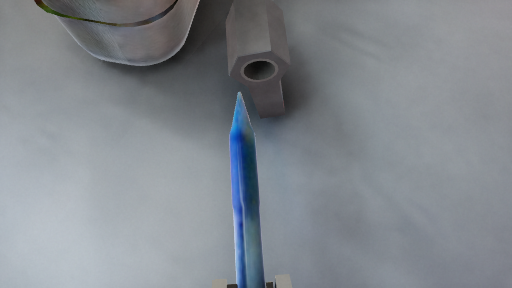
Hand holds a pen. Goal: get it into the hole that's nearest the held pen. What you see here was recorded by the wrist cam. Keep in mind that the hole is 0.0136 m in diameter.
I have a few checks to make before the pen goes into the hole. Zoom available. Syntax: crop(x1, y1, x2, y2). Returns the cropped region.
crop(130, 0, 340, 210)
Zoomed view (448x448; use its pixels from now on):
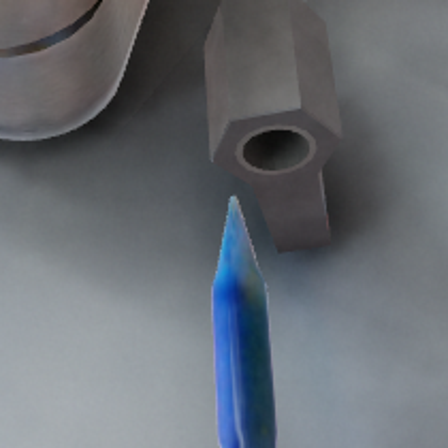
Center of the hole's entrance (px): (276, 150)
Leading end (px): (233, 197)
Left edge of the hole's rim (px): (242, 153)
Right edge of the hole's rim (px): (310, 147)
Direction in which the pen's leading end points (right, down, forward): [-0.08, -0.91, 0.41]
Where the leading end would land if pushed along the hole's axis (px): (227, 117)
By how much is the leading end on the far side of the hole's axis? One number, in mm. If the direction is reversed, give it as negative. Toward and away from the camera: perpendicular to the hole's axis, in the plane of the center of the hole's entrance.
-12
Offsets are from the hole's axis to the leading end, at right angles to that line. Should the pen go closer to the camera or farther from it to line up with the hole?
Farther
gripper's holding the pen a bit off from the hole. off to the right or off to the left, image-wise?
to the left
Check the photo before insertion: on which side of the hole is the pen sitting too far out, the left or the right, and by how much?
The left, 9 mm
